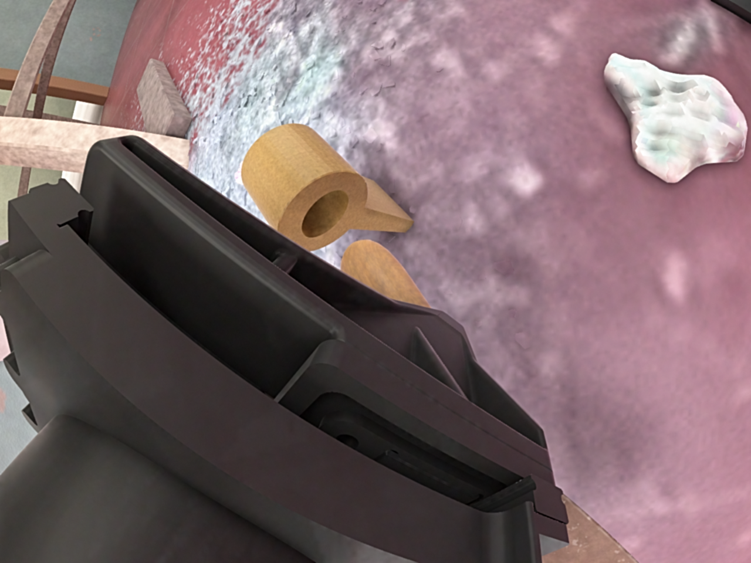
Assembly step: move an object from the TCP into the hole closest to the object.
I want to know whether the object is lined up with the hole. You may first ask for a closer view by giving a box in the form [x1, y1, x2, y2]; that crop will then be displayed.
[240, 140, 400, 300]
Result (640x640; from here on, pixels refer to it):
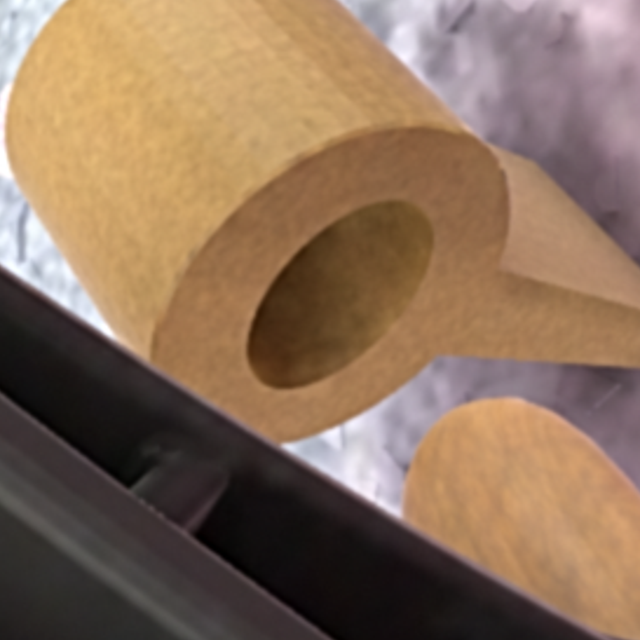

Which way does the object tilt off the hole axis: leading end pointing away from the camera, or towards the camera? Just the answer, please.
away

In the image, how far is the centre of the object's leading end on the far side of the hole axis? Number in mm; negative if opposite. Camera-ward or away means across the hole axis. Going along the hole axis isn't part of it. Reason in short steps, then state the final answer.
Leading end at [451, 428], hole at [341, 297]
Gap along the axis ≈ 27.3 mm
Pushed straight in, it lands at [332, 283]
Its miss has a component of 16.3 px towards the camera
Scale that way ≈ 4.63 px/mm
Offset = 16.3 / 4.63 = 3.5 mm
Answer: -3.5

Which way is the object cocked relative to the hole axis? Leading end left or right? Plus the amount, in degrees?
right, 6°
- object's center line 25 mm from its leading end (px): [546, 584]
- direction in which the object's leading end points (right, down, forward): [-0.44, -0.72, 0.54]
